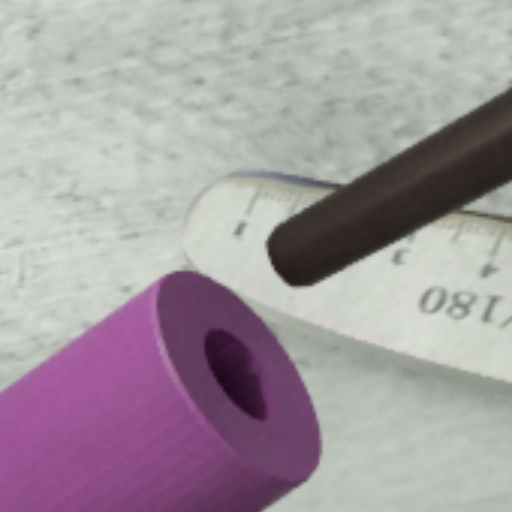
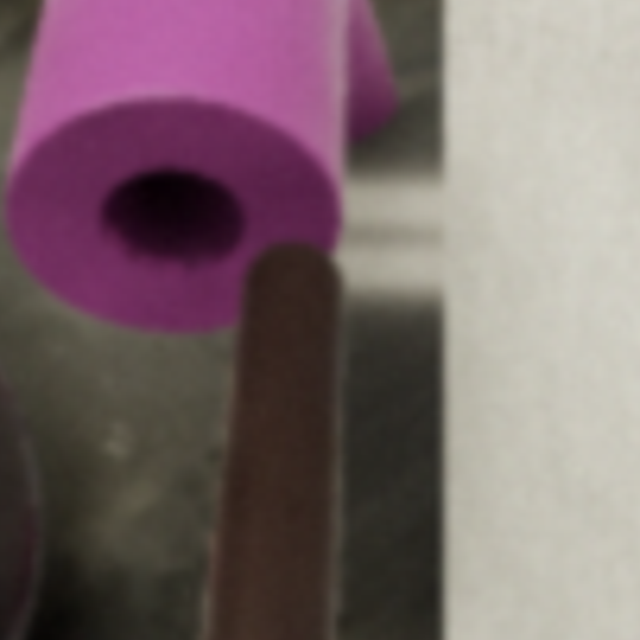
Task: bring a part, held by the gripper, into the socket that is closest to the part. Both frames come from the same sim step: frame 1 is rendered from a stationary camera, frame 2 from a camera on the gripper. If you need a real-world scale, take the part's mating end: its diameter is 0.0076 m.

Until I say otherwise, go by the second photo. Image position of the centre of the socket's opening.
(172, 222)
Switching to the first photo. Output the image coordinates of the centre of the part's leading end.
(277, 264)
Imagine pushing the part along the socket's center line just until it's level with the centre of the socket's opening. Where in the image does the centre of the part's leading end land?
(224, 302)
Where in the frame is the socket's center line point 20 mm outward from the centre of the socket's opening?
(404, 260)
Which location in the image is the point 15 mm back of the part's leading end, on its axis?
(409, 191)
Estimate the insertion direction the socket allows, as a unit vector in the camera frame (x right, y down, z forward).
[-0.75, 0.53, 0.40]
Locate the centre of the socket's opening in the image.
(240, 374)
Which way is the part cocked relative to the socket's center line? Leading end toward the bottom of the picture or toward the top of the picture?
Up
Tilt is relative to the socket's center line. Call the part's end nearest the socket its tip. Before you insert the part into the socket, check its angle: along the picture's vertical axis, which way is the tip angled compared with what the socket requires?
Up
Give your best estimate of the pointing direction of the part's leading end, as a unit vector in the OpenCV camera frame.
[-0.81, 0.45, 0.39]
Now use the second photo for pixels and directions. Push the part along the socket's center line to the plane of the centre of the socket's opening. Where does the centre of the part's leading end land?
(297, 195)
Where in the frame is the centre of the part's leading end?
(295, 261)
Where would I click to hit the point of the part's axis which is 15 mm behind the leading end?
(281, 446)
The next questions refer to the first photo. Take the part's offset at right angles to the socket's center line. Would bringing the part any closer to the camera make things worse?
No
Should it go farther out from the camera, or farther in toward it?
Farther in toward the camera, 6.3 mm.
